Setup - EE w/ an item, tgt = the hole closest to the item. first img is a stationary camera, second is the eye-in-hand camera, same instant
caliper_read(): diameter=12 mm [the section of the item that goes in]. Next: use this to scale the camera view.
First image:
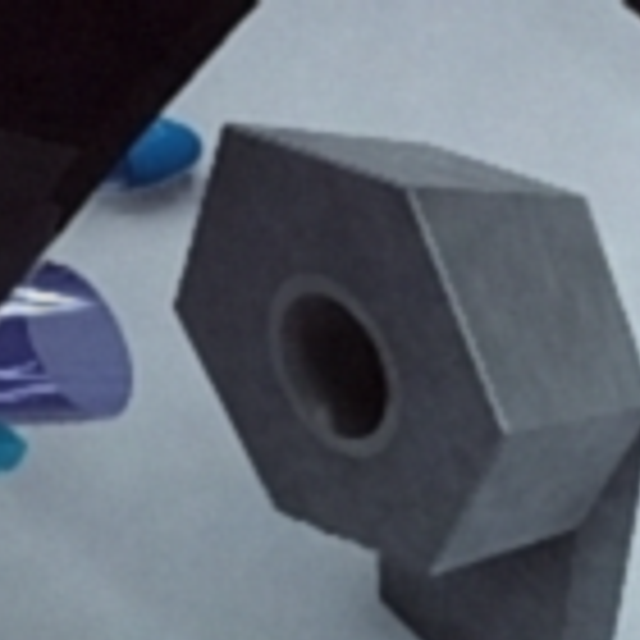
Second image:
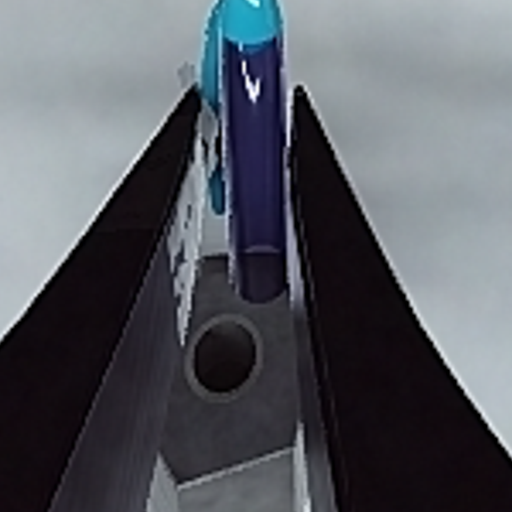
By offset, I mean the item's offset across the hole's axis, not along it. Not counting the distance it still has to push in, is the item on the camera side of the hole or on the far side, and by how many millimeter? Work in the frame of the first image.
On the far side, 7 mm.

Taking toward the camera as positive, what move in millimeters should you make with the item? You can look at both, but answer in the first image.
7 mm

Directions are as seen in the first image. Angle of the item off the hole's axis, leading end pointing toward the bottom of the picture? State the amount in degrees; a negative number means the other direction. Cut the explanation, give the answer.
4

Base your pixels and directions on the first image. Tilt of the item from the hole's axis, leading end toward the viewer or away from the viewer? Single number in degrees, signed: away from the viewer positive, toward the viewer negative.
2

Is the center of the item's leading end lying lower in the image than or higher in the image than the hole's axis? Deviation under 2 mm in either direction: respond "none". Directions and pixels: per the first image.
Higher

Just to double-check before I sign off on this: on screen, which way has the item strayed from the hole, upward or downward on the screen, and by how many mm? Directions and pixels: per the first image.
Upward, 4 mm
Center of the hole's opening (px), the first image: [333, 368]
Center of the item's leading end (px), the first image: [76, 344]
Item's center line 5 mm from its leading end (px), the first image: [17, 343]
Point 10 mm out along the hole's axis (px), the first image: [249, 377]
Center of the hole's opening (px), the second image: [224, 355]
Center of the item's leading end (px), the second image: [260, 271]
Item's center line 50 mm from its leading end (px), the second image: [253, 56]
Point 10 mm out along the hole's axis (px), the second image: [222, 316]
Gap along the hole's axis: 20 mm
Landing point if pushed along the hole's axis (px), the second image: [263, 350]
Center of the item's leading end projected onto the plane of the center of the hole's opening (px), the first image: [267, 331]
